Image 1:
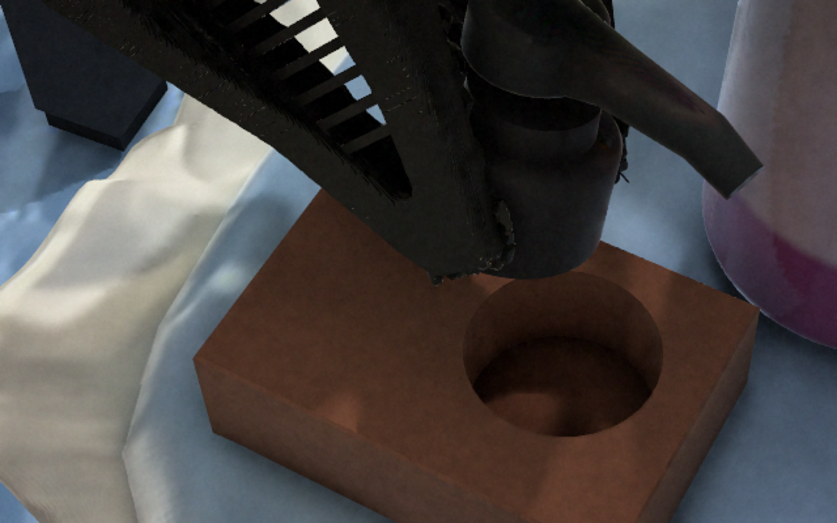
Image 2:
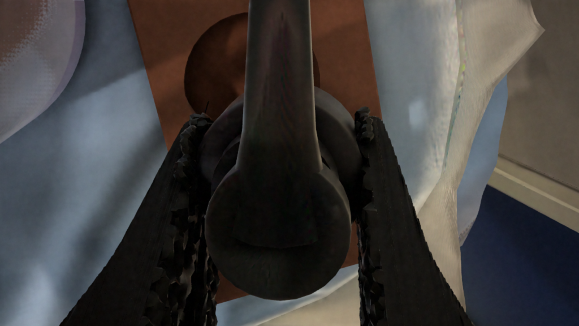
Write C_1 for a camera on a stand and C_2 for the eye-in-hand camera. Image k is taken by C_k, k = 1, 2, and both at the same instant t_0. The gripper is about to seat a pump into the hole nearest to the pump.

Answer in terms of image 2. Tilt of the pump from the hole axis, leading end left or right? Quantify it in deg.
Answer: right, 16 deg

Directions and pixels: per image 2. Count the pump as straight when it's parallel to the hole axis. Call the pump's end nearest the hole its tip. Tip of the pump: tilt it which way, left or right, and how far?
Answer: 16° to the left

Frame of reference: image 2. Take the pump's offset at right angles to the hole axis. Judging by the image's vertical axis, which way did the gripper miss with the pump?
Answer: Down

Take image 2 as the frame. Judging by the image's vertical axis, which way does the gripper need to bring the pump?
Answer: Up

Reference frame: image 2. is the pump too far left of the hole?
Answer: no

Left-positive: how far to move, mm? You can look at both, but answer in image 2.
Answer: 1.8 mm

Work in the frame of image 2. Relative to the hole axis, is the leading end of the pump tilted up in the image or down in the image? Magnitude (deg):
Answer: down, 1 deg
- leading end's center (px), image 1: (504, 213)
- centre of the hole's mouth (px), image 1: (562, 350)
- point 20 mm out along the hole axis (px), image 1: (564, 282)
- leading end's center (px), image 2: (286, 158)
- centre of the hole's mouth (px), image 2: (253, 83)
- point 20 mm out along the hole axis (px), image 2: (267, 96)
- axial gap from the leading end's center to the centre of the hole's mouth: 31.0 mm
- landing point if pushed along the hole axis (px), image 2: (261, 127)
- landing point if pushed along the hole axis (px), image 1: (506, 323)
